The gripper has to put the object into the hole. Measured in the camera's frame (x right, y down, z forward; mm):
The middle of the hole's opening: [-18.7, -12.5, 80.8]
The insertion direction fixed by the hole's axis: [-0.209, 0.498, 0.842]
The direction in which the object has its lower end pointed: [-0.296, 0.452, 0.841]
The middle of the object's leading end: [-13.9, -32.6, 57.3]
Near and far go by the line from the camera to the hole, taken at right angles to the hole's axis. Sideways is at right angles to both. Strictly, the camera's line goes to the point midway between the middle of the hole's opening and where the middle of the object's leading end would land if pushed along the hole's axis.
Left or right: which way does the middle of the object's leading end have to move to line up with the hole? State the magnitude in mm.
1.1 mm right
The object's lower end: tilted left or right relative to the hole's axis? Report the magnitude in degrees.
5 degrees left
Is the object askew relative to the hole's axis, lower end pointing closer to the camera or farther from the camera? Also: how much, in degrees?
3 degrees farther
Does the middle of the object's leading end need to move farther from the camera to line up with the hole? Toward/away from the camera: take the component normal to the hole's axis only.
No
